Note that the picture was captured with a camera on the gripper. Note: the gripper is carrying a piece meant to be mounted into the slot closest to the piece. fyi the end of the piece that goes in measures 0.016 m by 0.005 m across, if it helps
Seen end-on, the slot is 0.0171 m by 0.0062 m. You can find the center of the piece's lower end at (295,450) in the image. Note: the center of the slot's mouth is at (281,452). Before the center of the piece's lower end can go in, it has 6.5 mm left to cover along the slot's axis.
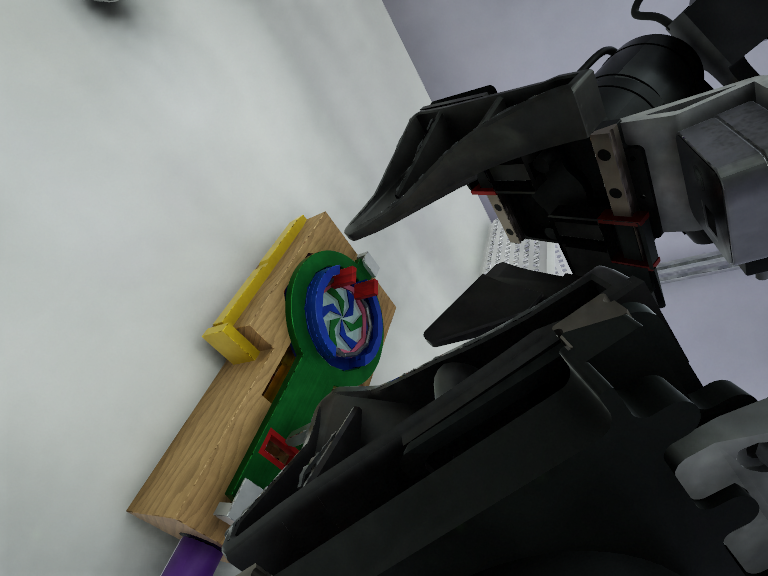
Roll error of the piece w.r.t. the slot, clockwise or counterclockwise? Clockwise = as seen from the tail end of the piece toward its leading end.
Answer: Clockwise

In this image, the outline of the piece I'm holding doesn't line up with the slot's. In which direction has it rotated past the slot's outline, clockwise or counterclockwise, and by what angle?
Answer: Clockwise, 16°.

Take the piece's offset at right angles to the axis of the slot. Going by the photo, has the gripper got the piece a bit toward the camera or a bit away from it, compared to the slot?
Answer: A bit away from the camera, 2.4 mm.

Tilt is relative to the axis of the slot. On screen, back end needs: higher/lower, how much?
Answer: Lower, 15°

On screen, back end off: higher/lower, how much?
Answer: Higher, 15°

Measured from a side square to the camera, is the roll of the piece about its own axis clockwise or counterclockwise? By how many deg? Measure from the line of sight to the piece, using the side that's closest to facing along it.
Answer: Counterclockwise, 28 degrees

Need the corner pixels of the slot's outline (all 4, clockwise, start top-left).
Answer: (272,436), (296,455), (290,468), (265,449)

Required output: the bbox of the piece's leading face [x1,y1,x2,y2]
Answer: [283, 436, 306, 464]

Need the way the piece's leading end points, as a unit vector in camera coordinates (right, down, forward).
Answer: [-0.75, 0.48, 0.46]

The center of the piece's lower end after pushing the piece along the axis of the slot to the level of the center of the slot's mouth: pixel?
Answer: (285,450)

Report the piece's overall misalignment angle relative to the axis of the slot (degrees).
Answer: 16 degrees
